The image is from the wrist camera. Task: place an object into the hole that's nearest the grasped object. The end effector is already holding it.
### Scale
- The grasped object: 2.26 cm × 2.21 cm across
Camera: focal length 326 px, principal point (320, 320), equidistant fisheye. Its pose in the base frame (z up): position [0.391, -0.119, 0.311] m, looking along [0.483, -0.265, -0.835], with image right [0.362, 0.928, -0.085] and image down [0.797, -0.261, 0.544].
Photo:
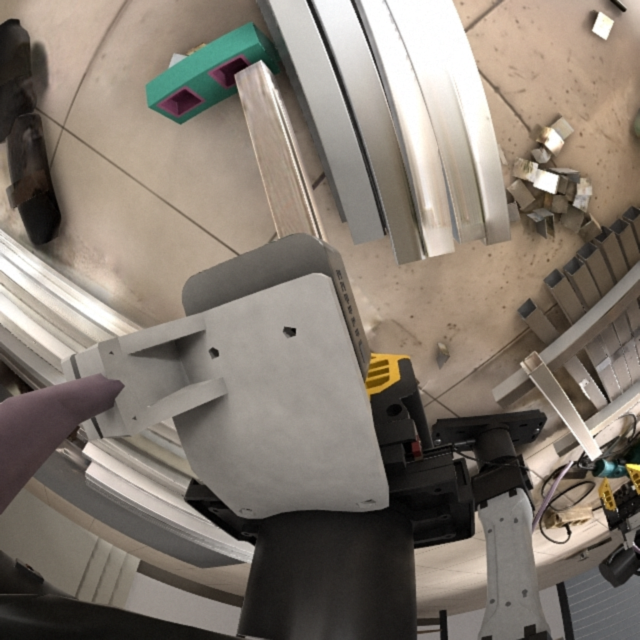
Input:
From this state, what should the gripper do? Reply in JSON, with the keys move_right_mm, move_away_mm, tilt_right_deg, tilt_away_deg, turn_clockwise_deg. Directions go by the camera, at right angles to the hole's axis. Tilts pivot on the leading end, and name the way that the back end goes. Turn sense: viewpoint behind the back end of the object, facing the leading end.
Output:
{"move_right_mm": -13.8, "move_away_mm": 0.1, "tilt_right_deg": 1, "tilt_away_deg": 5, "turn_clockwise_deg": 3}

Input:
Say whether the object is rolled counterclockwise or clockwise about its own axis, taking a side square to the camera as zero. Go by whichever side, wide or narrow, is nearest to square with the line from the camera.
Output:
Counterclockwise

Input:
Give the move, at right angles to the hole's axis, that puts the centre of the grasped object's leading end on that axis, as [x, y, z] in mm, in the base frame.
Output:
[-1.5, -13.3, 3.3]

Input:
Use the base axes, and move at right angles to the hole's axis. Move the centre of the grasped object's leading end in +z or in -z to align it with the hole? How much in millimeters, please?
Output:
3.3 mm +z

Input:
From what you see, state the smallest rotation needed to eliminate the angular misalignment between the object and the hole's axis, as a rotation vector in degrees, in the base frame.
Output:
[0, 5, -1]

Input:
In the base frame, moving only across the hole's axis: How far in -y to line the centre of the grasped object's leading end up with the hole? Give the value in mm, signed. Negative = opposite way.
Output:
13.3

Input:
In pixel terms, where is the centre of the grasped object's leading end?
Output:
(254, 75)

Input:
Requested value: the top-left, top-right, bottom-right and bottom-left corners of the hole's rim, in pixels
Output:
(211, 72), (240, 57), (254, 73), (227, 86)

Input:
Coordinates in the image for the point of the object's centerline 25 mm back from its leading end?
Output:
(261, 98)

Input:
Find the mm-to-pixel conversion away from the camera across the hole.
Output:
0.8

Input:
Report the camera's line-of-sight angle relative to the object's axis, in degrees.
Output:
45

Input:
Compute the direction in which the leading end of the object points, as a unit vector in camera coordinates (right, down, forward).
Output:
[-0.28, -0.96, 0.01]

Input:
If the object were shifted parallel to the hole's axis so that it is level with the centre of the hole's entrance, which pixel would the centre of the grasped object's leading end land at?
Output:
(252, 66)

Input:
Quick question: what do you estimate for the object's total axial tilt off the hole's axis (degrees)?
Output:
5
